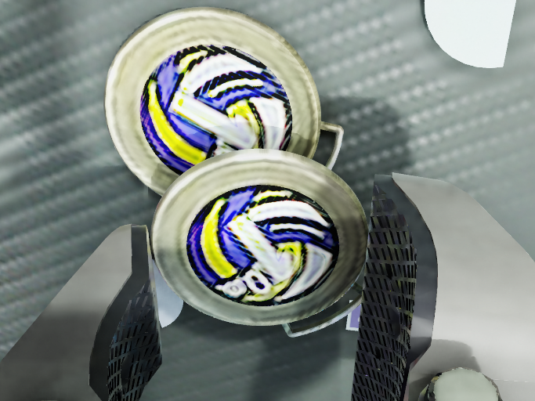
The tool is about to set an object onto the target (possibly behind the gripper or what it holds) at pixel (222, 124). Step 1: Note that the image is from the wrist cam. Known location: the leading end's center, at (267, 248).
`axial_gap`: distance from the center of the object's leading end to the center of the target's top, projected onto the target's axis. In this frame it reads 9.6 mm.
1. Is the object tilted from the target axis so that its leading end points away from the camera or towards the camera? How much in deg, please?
Towards, 2.6°

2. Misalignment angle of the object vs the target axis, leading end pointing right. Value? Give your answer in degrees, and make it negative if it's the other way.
-6.5

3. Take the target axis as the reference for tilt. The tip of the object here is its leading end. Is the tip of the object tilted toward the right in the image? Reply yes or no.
no

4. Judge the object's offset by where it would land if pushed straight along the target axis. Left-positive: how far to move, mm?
13.8 mm

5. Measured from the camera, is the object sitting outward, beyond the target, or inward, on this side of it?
Outward

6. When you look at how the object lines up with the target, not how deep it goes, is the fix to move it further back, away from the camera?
No

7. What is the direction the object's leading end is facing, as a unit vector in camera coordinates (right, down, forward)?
[-0.03, -0.59, 0.81]

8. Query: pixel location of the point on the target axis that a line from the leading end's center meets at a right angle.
(213, 148)

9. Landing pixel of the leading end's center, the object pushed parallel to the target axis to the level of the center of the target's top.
(272, 221)

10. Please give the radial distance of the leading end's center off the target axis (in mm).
22.0 mm
